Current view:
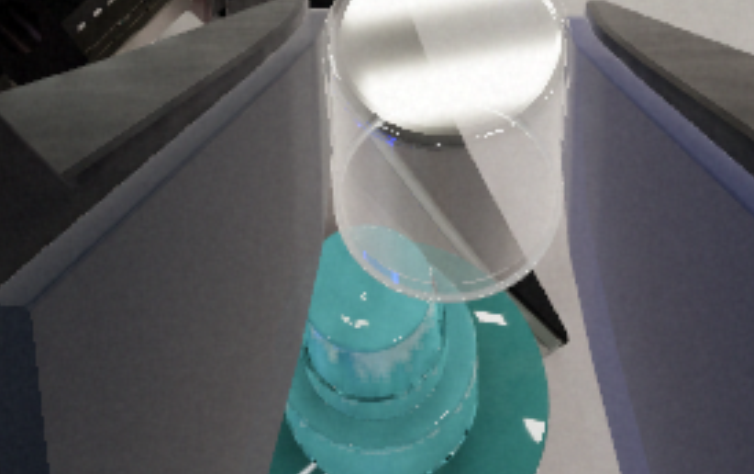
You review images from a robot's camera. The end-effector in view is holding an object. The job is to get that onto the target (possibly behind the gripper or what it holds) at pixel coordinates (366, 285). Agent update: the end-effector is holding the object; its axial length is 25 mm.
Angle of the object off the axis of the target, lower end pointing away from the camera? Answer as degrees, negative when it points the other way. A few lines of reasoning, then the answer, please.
If it were straight, the object would be seen about 22° from end-on
It's seen about 28° from end-on
Its upper end leans 28 - 22 = 6° further from the camera, so its lower end points nearer to the camera
Answer: -6

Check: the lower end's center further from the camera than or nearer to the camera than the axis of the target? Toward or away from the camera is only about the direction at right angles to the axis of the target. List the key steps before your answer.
Lower end at (447,196), target at (366,285)
Gap along the axis ≈ 28.8 mm
Pushed straight on, it lands at (448,295)
Its miss has a component of 18.2 px nearer to the camera
Scale that way ≈ 8.98 px/mm
Offset = 18.2 / 8.98 = 2.0 mm
Answer: Nearer

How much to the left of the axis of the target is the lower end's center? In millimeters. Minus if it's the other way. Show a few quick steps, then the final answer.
Lower end at (447,196), target at (366,285)
Gap along the axis ≈ 28.8 mm
Pushed straight on, it lands at (448,295)
Its miss has a component of 81.2 px to the right
Scale that way ≈ 9.18 px/mm
Offset = 81.2 / 9.18 = 8.8 mm
Answer: -8.8

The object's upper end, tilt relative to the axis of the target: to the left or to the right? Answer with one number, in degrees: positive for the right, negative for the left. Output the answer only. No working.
+1

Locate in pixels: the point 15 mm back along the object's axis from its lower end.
(447,107)

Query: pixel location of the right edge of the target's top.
(433,278)

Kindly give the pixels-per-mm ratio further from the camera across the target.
8.9

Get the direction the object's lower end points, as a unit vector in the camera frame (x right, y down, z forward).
[0.03, 0.61, 0.79]
